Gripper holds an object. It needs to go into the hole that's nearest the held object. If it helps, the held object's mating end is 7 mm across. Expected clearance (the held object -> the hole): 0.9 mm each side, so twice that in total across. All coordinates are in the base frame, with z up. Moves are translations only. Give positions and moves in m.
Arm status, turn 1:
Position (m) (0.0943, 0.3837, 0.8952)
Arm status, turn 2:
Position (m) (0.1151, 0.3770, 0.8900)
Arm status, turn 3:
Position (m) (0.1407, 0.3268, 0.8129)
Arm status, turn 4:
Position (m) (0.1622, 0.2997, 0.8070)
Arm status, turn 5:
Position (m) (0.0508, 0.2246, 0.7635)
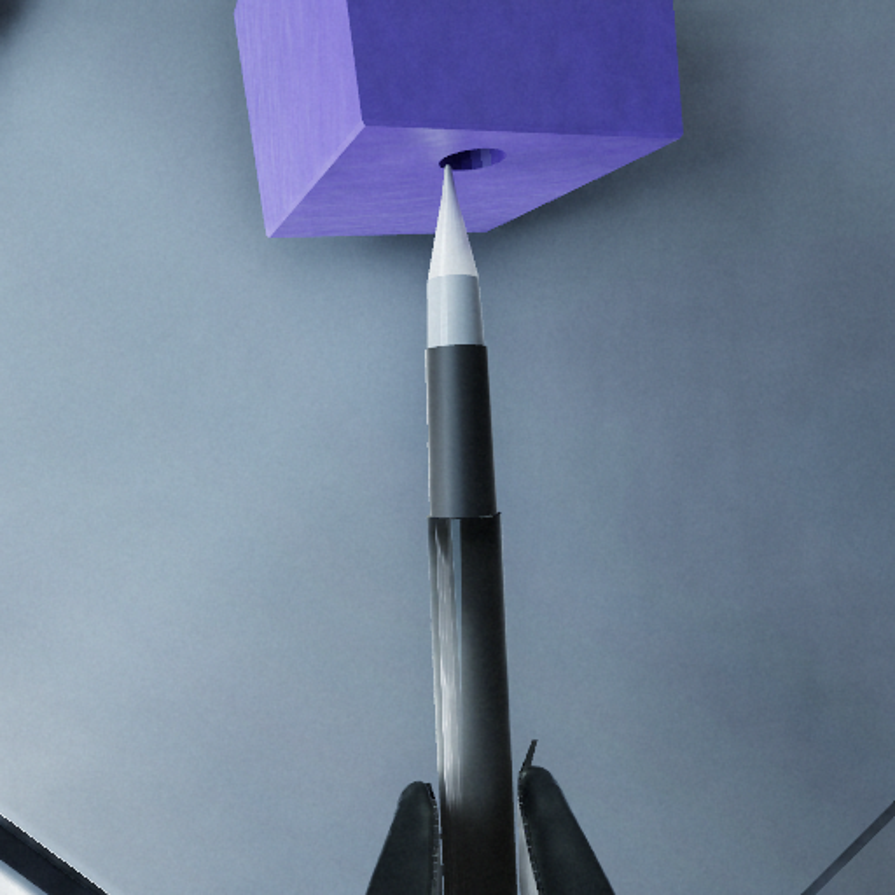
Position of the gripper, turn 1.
(0.0943, 0.3837, 0.8952)
